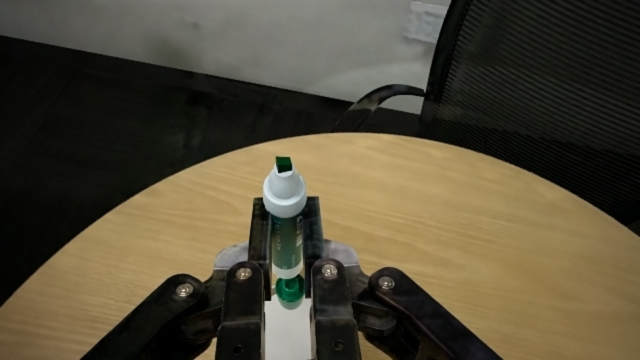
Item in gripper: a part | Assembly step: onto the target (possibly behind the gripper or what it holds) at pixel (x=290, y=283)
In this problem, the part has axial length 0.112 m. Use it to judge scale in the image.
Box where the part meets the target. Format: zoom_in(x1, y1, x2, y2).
zoom_in(220, 230, 320, 330)
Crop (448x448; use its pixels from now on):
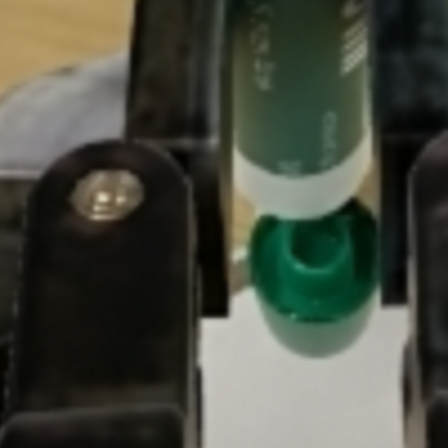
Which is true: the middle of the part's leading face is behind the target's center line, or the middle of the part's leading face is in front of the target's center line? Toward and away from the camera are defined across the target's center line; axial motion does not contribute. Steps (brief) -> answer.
Bottom at (298, 151), target at (316, 240)
Gap along the axis ≈ 14.4 mm
Pushed straight on, it lands at (300, 191)
Its miss has a component of 50.1 px away from the viewer
Scale that way ≈ 7.26 px/mm
Offset = 50.1 / 7.26 = 6.9 mm
=> behind
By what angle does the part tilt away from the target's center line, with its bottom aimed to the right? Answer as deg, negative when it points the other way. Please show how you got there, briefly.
Bottom at (298, 151)
30 mm back along its center line: (296, 68)
If it were straight, that would be at (295, 53)
The difference has a component of 0.9 px to the right
At about 8.8 px/mm, that's 0.9 / 8.8 = 0.1 mm
Its upper end leans asin(0.1 / 30) = 0° that way
=> 0
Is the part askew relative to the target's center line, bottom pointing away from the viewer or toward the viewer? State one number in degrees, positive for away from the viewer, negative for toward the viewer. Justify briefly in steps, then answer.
Bottom at (298, 151)
30 mm back along its center line: (296, 68)
If it were straight, that would be at (295, 53)
The difference has a component of 14.7 px toward the viewer
At about 8.09 px/mm, that's 14.7 / 8.09 = 1.8 mm
Its upper end leans asin(1.8 / 30) = 3° that way, so its bottom points away from the viewer
=> 3
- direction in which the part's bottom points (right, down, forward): [-0.06, 0.49, 0.87]
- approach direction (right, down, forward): [-0.05, 0.54, 0.84]
